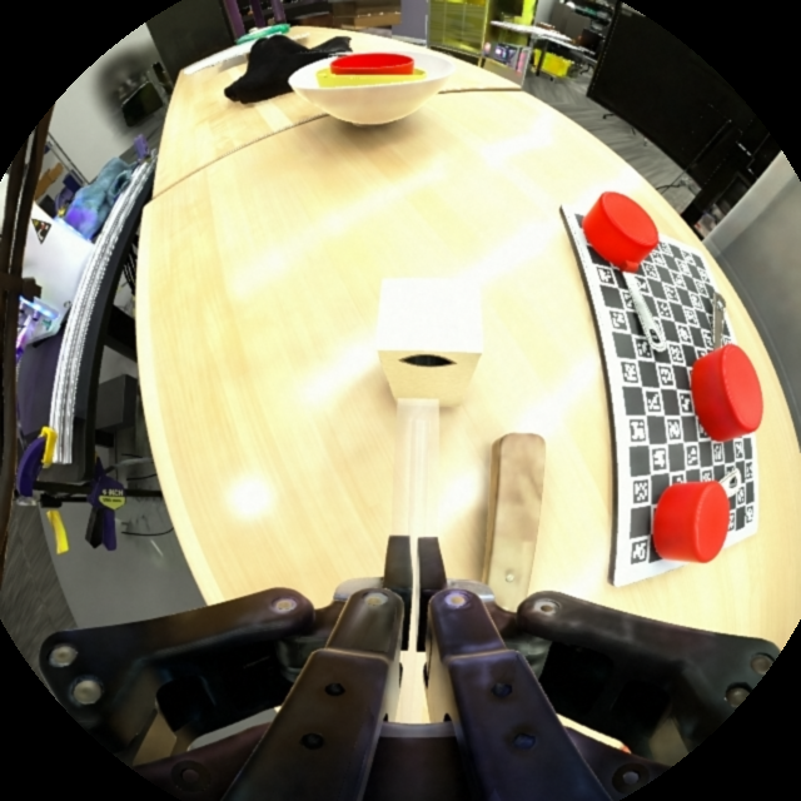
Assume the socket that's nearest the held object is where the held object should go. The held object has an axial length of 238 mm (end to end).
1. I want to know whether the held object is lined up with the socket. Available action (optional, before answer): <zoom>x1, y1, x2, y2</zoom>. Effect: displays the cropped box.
<zoom>220, 320, 500, 600</zoom>
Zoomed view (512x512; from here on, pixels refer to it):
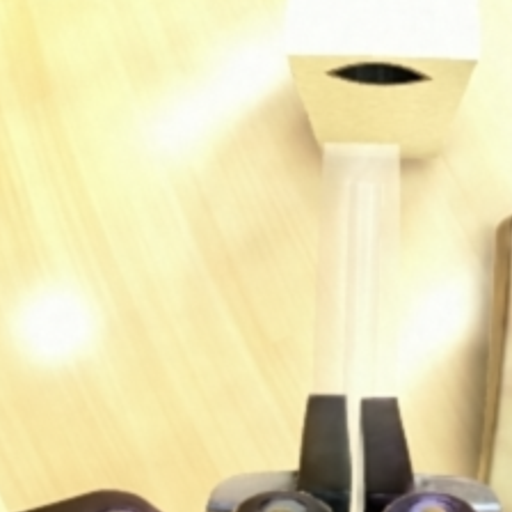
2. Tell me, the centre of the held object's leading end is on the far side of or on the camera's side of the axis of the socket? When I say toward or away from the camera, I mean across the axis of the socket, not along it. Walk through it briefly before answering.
Leading end at (361, 143), socket at (378, 74)
Gap along the axis ≈ 15.5 mm
Pushed straight in, it lands at (364, 63)
Its miss has a component of 10.3 px towards the camera
Scale that way ≈ 2.01 px/mm
Offset = 10.3 / 2.01 = 5.1 mm
Final answer: camera's side
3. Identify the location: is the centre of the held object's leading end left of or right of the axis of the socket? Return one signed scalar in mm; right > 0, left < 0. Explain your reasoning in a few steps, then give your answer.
Leading end at (361, 143), socket at (378, 74)
Gap along the axis ≈ 15.5 mm
Pushed straight in, it lands at (364, 63)
Its miss has a component of 14.7 px left
Scale that way ≈ 5.19 px/mm
Offset = 14.7 / 5.19 = 2.8 mm
Final answer: -2.8
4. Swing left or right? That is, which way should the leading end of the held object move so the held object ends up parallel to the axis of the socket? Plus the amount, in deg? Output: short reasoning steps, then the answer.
Leading end at (361, 143)
50 mm back along its center line: (354, 405)
If it were straight, that would be at (348, 426)
The difference has a component of 4.8 px right
At about 5.5 px/mm, that's 4.8 / 5.5 = 0.9 mm
Its rear end leans asin(0.9 / 50) = 1° that way, so its leading end points left
Final answer: right, 1 degree
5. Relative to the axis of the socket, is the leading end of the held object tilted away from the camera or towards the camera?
towards
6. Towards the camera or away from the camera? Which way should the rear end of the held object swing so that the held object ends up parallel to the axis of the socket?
towards
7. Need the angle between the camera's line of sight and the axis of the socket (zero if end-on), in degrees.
68 degrees
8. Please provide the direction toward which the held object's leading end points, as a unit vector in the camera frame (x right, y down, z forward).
[0.02, -1.00, 0.01]
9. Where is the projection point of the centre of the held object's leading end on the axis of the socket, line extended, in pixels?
(376, 151)
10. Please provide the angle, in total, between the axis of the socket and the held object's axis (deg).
14 degrees
